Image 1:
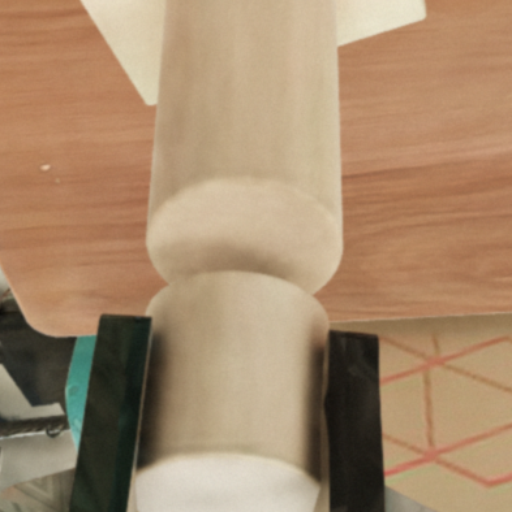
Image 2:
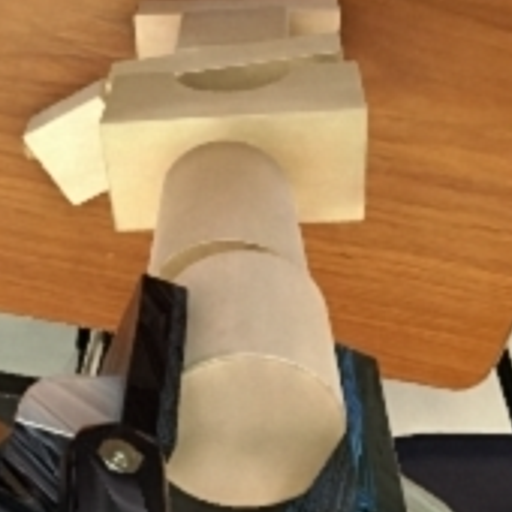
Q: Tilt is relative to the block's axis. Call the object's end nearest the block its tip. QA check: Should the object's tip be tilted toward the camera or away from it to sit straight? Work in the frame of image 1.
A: The tip should be tilted 5° away from the camera.

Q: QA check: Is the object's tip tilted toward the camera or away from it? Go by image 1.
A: The tip is tilted 5° toward the camera.

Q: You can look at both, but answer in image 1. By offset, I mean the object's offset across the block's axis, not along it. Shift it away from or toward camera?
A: Toward
